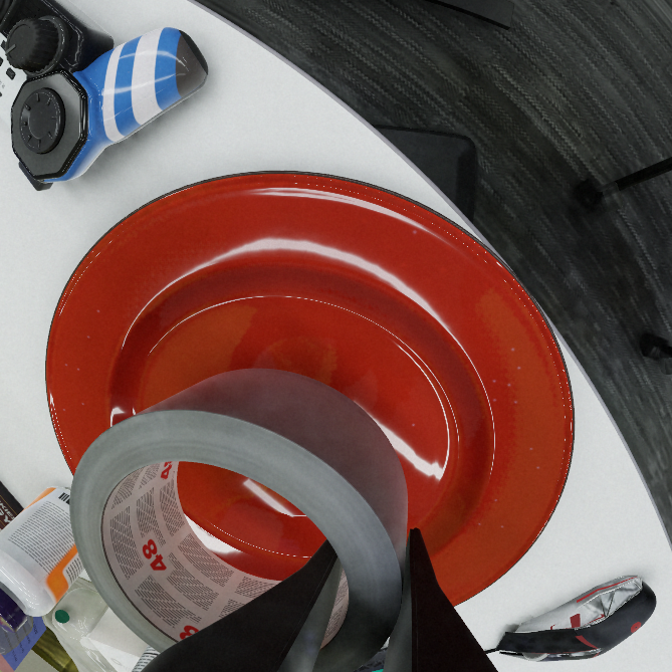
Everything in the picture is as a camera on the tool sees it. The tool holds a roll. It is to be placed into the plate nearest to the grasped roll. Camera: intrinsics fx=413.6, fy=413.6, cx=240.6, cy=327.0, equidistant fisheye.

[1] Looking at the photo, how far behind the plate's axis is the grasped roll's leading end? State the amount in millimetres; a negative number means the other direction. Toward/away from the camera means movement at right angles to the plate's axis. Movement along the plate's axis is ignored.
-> -16.1

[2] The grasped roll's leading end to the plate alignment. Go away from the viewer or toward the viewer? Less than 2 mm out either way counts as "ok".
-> Away

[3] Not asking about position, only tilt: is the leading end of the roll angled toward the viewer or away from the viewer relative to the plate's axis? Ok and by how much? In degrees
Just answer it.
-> 12 degrees away

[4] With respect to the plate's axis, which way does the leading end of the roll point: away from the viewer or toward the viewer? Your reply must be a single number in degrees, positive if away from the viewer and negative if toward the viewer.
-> 12

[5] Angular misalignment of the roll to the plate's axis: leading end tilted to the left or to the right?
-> Right

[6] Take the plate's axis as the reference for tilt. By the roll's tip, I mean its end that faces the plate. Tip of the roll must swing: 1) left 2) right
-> 1
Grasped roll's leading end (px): (266, 503)
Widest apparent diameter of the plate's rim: 531 px
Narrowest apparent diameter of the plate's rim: 438 px
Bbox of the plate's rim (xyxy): [48, 177, 567, 628]
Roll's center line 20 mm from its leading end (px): (247, 531)
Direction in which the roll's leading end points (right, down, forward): [0.36, -0.11, 0.92]
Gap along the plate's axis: 26.5 mm
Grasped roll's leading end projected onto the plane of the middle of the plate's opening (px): (284, 460)
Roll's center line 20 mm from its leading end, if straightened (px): (249, 542)
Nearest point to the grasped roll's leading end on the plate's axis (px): (256, 527)
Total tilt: 14 degrees
